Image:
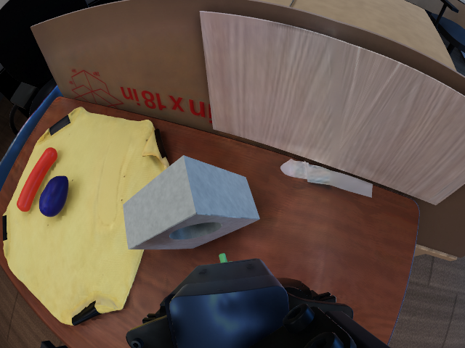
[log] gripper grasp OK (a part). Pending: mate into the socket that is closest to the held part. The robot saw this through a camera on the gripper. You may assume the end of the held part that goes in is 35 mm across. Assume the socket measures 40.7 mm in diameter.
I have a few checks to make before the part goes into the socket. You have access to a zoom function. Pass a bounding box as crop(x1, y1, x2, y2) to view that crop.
crop(160, 120, 330, 290)
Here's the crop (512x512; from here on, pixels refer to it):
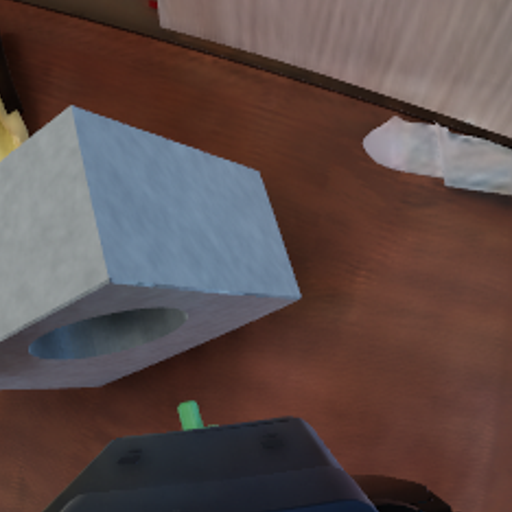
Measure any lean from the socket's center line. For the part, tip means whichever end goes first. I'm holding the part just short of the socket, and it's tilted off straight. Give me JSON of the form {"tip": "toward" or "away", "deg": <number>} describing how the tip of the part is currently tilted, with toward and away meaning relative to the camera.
{"tip": "away", "deg": 6}
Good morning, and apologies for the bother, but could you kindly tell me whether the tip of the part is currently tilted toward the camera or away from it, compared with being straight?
Away
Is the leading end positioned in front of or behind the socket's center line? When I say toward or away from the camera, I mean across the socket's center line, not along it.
in front
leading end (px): (186, 402)
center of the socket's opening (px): (108, 336)
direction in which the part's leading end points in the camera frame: [-0.27, -0.81, 0.52]
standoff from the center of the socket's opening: 22.8 mm
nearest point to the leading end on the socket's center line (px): (130, 424)
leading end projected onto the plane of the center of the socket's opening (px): (160, 306)
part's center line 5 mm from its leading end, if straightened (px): (192, 424)
